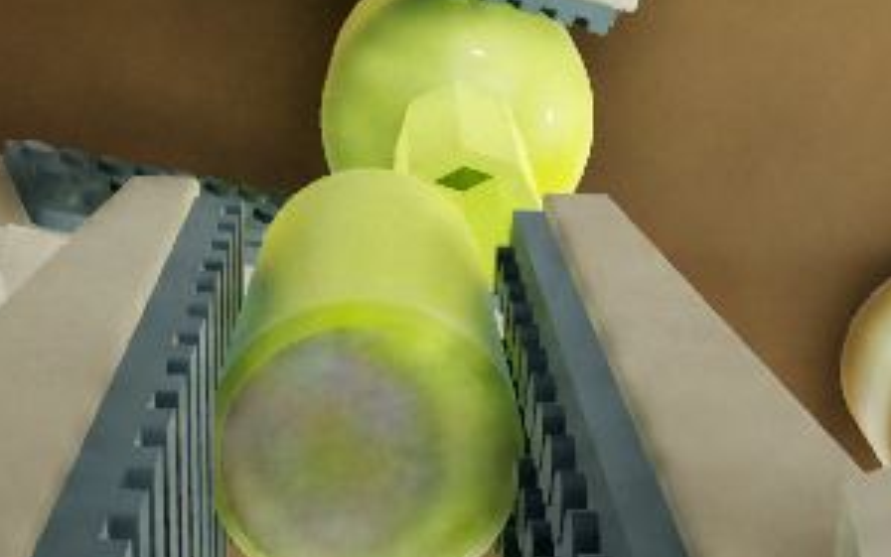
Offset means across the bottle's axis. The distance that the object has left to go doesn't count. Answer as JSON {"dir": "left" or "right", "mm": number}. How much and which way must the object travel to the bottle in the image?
{"dir": "right", "mm": 8}

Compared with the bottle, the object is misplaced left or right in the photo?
Left
